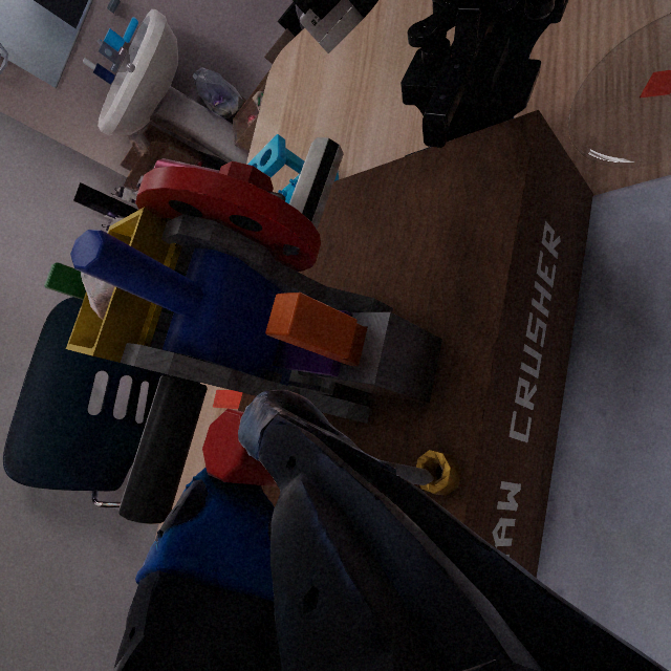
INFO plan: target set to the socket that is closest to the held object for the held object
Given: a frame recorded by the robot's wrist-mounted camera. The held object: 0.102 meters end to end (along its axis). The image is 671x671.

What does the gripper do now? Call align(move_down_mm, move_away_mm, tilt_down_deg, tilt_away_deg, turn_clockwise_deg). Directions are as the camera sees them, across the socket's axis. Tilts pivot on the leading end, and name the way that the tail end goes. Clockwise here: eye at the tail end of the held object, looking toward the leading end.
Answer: align(-2.6, 1.8, 1, 7, 0)
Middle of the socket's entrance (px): (431, 471)
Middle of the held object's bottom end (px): (431, 478)
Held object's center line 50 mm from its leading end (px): (358, 466)
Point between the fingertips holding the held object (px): (249, 421)
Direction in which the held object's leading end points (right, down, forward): [0.61, 0.31, 0.73]
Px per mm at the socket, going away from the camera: 2.2
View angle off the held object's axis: 26°
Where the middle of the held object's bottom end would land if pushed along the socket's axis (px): (435, 478)
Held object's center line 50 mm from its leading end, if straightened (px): (342, 465)
